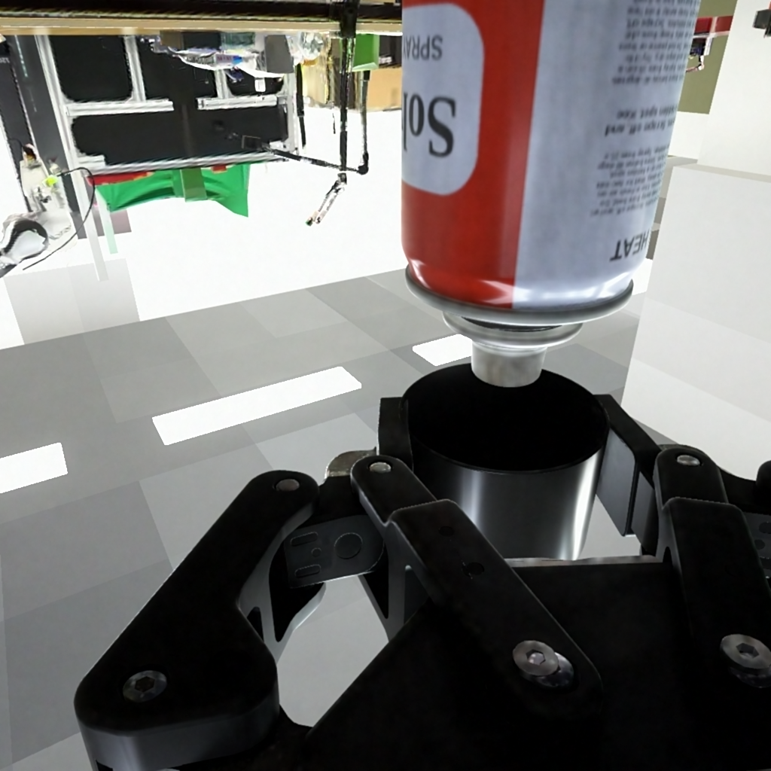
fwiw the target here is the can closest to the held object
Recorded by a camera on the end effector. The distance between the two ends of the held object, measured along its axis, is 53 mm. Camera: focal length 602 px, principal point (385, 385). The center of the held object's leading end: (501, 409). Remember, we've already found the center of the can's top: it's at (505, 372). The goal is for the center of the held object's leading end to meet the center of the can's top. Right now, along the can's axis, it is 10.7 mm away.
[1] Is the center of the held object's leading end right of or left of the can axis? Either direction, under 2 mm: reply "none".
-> none
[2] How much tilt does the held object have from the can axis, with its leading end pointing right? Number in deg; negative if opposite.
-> -1
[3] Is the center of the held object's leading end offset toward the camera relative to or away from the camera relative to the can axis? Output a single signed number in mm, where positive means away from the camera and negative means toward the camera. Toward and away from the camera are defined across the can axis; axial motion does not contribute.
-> 0.0
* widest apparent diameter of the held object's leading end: 211 px
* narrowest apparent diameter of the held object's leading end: 110 px
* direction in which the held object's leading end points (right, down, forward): [-0.02, -0.87, -0.50]
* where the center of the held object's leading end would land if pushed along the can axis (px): (505, 372)
